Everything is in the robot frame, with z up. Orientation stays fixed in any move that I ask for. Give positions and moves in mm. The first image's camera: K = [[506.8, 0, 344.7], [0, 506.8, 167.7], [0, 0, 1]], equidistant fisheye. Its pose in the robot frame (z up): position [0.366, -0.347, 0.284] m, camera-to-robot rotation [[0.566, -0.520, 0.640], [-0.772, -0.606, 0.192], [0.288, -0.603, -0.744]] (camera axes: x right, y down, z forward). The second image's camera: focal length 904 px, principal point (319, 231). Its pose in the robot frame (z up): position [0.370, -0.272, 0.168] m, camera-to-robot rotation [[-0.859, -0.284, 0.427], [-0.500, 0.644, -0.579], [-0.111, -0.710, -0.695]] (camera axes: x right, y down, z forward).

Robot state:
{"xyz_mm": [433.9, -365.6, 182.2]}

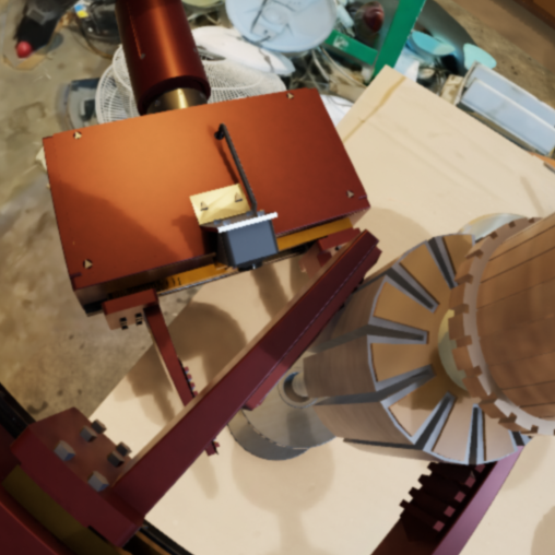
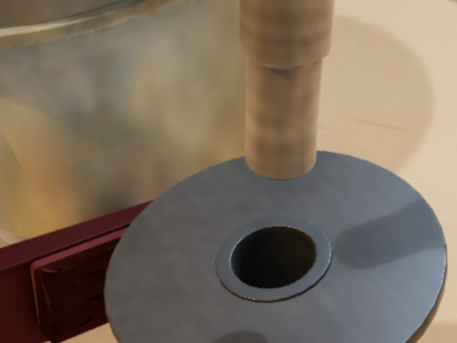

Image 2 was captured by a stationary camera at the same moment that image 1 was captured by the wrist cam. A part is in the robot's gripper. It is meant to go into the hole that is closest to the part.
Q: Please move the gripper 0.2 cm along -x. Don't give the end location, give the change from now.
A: [-2.0, 0.0, 0.0]

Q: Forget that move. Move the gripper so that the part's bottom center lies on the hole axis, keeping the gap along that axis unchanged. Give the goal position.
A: [438.6, -365.4, 182.2]
